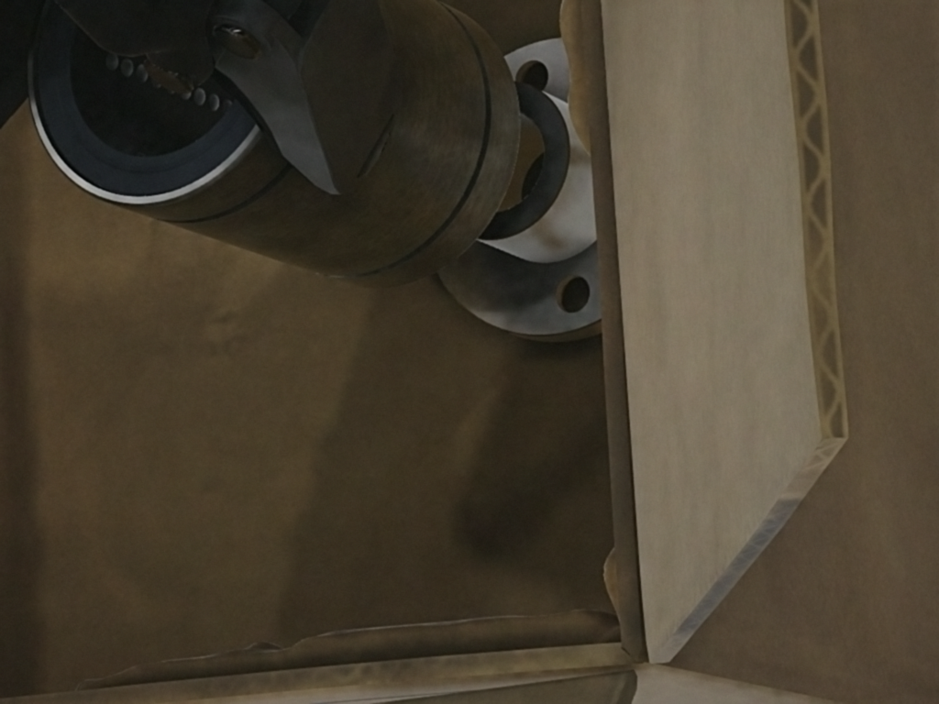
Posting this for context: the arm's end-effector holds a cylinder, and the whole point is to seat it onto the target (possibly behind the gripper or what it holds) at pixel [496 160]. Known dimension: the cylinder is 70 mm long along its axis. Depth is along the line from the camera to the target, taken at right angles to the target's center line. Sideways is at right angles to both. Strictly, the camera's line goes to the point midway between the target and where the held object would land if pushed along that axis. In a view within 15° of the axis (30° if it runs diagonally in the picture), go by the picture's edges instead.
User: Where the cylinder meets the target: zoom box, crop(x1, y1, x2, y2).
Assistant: crop(150, 0, 640, 490)
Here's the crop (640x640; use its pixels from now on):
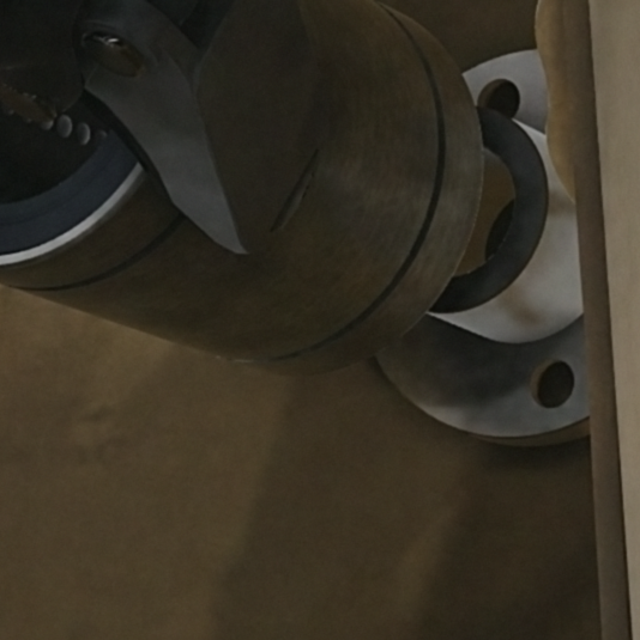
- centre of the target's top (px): [452, 208]
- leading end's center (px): [316, 187]
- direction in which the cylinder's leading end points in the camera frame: [0.50, 0.16, 0.85]
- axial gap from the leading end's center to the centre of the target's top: 10.2 mm
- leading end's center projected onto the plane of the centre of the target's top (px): [355, 204]

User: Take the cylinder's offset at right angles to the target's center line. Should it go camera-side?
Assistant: Yes.

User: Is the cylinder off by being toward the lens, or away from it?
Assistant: Away from the lens, 14.4 mm.
